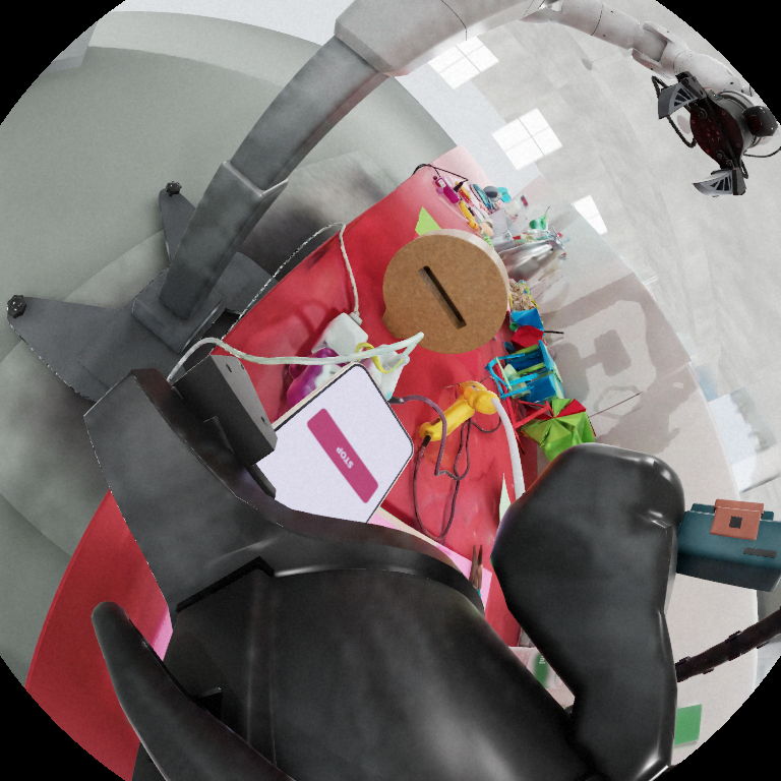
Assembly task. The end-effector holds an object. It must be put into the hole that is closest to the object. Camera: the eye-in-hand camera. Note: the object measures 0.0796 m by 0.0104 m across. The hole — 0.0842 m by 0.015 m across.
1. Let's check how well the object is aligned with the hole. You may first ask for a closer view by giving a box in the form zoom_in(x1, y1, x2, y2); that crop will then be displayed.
zoom_in(170, 210, 530, 570)
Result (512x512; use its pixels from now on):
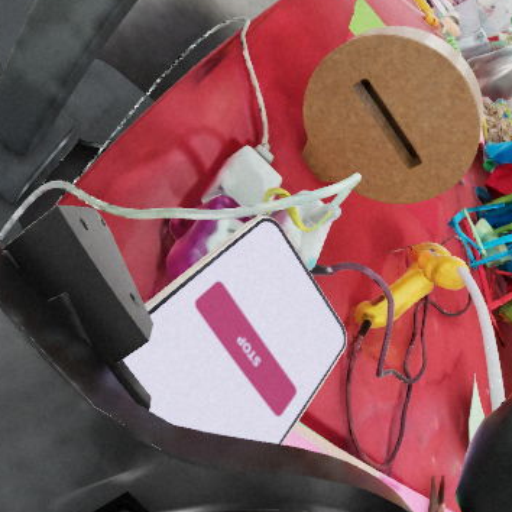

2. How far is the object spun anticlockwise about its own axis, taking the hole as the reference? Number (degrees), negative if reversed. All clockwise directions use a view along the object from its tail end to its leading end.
-1

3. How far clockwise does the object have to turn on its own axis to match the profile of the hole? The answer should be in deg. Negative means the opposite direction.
-1

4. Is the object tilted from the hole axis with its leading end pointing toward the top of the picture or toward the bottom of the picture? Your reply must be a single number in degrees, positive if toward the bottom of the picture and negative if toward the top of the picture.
6

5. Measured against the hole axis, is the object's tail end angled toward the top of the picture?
yes

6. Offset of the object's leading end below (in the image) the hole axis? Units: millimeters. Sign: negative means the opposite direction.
11.0

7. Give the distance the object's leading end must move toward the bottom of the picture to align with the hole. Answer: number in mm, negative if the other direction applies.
-11.0

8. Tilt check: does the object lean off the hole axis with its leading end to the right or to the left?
right

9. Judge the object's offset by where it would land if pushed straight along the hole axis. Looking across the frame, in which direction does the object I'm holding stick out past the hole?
To the right.

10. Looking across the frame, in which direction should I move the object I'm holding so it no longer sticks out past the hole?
To the left.
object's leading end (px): [306, 278]
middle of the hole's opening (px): [388, 124]
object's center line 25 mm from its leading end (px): [282, 305]
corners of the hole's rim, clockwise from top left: [351, 86], [366, 77], [423, 163], [408, 170]
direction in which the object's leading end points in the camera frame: [0.44, -0.48, 0.76]
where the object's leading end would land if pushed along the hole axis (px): [391, 137]
